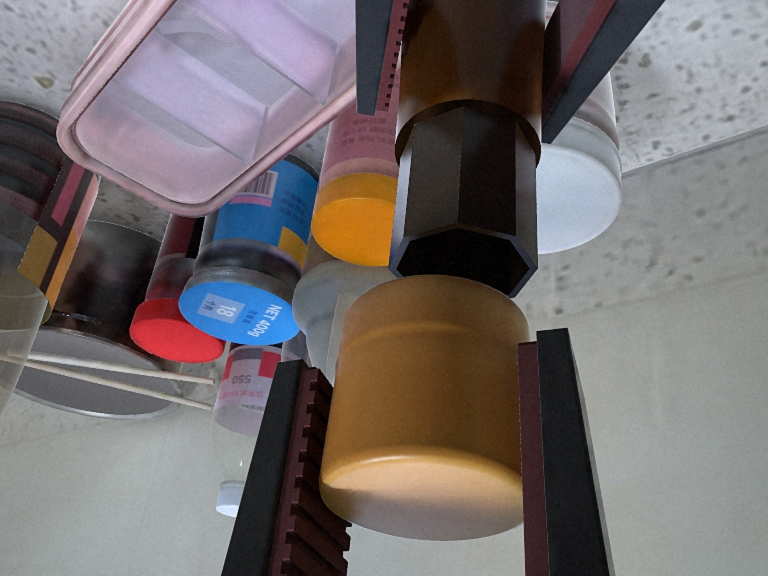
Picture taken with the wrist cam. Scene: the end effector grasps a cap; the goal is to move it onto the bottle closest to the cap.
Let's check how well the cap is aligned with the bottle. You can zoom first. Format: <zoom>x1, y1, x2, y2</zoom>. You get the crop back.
<zoom>170, 50, 640, 520</zoom>
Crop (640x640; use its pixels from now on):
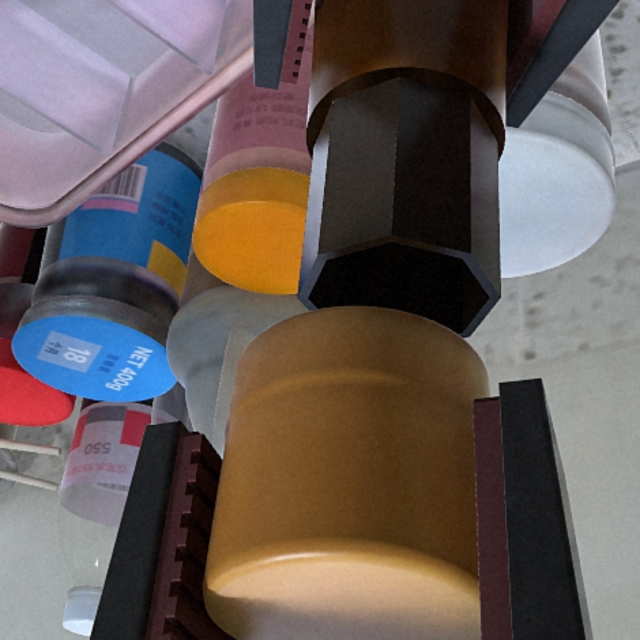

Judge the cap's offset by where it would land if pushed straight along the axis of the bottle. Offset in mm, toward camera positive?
1.9 mm

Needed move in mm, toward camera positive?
-1.9 mm

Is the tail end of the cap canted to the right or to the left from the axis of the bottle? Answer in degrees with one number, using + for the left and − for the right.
-1

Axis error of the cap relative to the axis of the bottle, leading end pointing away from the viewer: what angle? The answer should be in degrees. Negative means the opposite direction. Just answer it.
5

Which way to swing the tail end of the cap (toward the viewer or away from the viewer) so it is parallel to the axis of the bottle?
away

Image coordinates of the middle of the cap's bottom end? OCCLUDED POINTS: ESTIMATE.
[361, 383]

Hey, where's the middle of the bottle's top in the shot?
[397, 299]

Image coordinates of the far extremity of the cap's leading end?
[359, 448]

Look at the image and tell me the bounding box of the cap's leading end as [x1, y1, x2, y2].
[236, 304, 489, 448]

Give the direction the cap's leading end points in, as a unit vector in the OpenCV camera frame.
[0.08, -0.79, 0.61]

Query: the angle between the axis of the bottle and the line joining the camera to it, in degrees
56°

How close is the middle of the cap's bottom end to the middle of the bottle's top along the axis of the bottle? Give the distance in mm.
14.9 mm

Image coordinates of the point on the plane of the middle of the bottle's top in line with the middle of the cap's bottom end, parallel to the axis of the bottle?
[367, 289]

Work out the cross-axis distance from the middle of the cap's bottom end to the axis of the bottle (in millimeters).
4.6 mm
